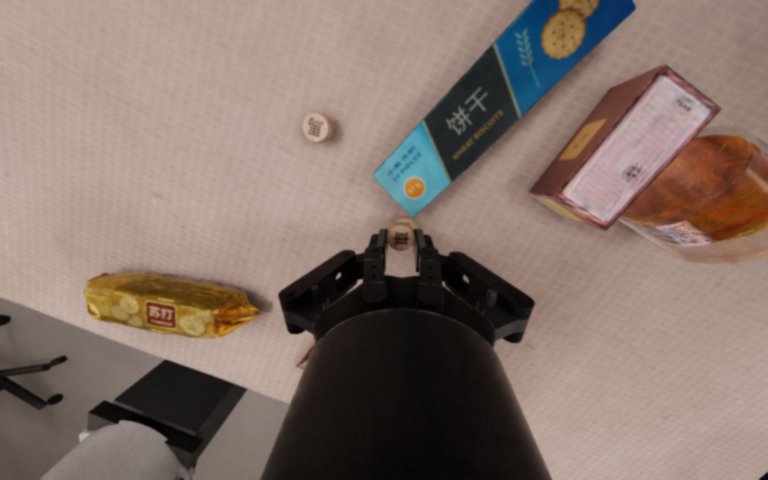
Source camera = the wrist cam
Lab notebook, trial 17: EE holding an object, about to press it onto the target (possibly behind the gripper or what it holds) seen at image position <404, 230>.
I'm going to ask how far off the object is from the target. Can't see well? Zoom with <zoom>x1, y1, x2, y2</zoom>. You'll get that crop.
<zoom>360, 160, 460, 260</zoom>
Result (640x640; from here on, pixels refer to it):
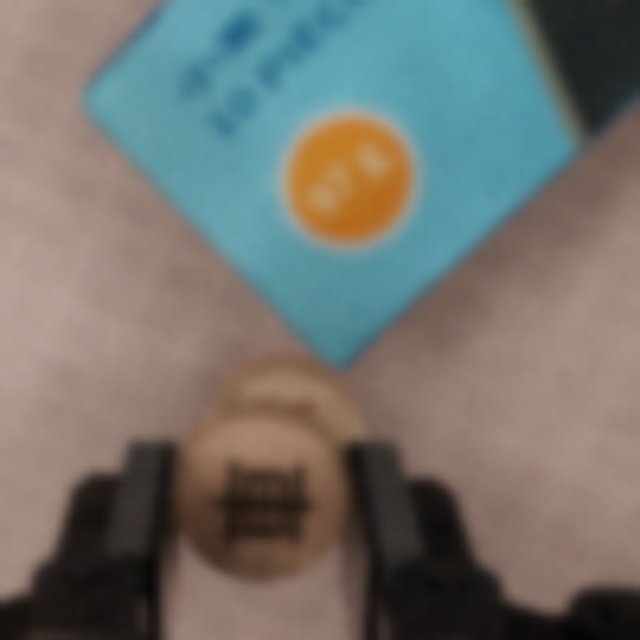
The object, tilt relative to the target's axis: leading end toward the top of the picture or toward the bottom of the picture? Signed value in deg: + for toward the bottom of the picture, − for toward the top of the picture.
-5.4
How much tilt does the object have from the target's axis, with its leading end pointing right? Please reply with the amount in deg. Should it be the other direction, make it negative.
-1.3
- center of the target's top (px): [285, 451]
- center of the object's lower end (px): [260, 477]
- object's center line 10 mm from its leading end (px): [261, 502]
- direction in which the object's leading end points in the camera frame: [0.06, -0.37, 0.93]
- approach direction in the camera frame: [0.08, -0.28, 0.96]
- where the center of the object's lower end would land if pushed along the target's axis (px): [261, 449]
